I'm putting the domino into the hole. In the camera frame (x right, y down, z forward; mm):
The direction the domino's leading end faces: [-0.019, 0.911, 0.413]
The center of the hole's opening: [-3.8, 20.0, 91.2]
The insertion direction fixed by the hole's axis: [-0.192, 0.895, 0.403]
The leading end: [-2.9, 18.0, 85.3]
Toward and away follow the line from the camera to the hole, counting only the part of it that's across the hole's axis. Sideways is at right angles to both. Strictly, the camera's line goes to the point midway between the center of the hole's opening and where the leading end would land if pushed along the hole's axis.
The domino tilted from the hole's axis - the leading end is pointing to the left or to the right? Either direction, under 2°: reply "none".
Right
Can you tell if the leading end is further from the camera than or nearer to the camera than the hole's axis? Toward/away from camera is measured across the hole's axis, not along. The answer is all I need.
Nearer
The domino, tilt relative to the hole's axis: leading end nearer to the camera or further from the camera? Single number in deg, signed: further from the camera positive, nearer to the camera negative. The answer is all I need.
1
